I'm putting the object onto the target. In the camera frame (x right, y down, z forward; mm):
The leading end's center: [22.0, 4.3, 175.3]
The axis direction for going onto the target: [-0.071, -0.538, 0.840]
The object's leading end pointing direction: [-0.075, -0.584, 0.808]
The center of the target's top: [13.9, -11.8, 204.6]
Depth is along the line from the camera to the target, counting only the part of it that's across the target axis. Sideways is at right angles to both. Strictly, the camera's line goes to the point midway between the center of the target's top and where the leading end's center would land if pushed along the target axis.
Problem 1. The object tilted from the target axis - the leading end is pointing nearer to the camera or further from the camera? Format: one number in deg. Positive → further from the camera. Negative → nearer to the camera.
-3.1
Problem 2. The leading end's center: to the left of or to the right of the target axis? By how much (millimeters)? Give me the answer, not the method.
Right, 6.2 mm
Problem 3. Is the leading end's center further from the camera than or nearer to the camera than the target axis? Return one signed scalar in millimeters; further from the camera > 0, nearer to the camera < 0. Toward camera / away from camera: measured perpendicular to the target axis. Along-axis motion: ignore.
-0.5
